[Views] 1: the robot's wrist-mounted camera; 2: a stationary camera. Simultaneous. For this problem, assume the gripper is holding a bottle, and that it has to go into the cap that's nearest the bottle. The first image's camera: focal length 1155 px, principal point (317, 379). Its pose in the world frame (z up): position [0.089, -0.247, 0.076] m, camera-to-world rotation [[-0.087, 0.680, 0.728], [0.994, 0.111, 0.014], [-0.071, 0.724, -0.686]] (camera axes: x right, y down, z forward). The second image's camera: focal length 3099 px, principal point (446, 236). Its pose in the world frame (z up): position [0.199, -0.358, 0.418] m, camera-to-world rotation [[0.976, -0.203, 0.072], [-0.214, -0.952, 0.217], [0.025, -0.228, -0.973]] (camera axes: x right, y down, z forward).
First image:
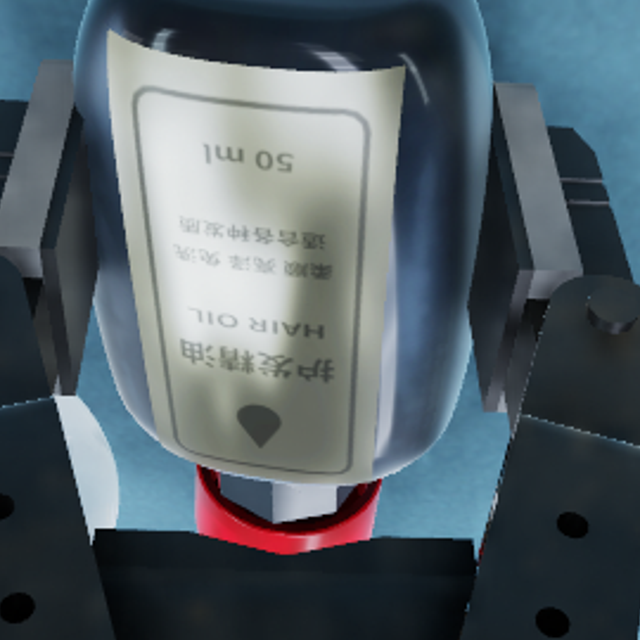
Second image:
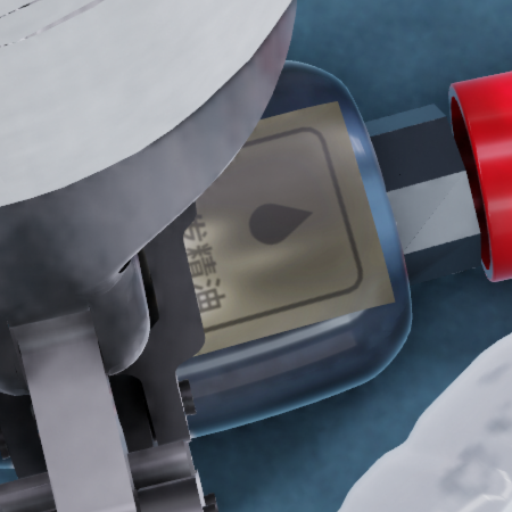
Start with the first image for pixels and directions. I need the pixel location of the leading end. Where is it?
(289, 457)
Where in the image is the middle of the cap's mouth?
(290, 457)
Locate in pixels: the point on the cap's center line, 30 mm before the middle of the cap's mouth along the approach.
(304, 331)
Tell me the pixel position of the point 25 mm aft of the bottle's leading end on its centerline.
(287, 355)
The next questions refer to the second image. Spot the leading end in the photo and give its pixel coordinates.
(457, 184)
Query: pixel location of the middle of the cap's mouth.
(470, 183)
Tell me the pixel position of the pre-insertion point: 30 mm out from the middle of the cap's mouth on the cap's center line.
(280, 221)
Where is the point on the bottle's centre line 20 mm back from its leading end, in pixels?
(332, 218)
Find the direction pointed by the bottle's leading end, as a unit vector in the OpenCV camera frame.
[0.96, -0.26, 0.13]
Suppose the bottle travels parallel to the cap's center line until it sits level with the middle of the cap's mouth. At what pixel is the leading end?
(471, 181)
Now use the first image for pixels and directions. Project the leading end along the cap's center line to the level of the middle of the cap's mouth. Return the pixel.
(288, 465)
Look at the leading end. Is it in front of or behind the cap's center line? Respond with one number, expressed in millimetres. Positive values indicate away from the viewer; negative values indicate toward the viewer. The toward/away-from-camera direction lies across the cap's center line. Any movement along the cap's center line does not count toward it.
-1.9
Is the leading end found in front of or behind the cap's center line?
in front
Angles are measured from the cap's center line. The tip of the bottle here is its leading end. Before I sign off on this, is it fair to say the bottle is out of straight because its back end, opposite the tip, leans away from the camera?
No
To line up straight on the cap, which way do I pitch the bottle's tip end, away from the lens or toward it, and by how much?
Toward the lens, 1.6°
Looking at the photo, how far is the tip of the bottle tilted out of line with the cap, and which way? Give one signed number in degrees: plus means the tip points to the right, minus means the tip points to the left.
4.2°
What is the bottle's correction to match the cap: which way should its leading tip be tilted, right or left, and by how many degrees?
Left, 4.2 degrees
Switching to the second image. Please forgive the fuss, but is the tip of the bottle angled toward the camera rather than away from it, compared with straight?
No
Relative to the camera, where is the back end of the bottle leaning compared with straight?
Toward the camera
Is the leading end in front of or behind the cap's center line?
in front
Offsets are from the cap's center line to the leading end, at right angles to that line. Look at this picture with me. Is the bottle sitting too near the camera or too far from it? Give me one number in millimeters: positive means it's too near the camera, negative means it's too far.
+1.9 mm
